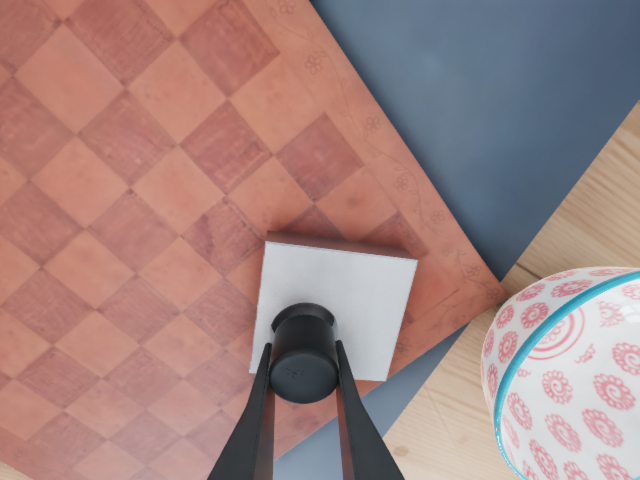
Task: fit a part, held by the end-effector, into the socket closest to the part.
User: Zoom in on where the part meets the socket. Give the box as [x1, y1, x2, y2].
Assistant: [240, 260, 370, 390]
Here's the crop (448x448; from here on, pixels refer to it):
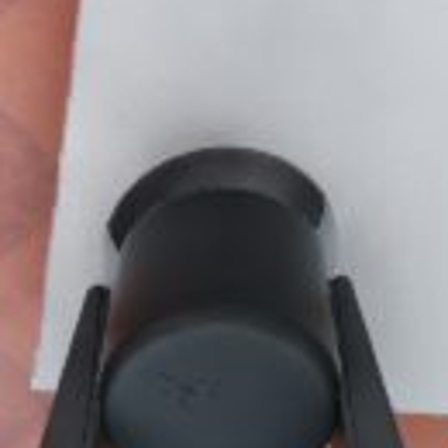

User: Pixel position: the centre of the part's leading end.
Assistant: (222, 273)

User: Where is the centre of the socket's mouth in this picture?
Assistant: (221, 253)

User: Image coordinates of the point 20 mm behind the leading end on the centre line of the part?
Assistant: (220, 385)

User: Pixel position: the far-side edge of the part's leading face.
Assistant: (232, 355)

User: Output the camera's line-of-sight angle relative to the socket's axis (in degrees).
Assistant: 33.7°

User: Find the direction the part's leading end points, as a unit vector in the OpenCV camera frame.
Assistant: [-0.03, -0.38, 0.92]

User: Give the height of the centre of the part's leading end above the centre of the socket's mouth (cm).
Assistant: 0.4 cm

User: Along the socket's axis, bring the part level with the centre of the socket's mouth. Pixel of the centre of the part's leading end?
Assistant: (220, 254)

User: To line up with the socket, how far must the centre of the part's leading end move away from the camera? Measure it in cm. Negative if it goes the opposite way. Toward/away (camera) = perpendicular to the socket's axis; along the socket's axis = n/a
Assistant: 0.0

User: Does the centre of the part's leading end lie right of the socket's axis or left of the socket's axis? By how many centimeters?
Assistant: 0.0 cm

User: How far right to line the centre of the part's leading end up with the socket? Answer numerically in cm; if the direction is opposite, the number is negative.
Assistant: 0.0

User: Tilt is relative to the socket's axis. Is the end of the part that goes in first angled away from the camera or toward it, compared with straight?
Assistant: toward

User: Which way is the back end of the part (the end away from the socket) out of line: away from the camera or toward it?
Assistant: Away from the camera

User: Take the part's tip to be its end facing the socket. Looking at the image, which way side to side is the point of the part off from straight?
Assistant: Right

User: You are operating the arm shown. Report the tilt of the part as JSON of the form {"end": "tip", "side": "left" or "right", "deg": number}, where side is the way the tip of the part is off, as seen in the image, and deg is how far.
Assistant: {"end": "tip", "side": "right", "deg": 5.0}
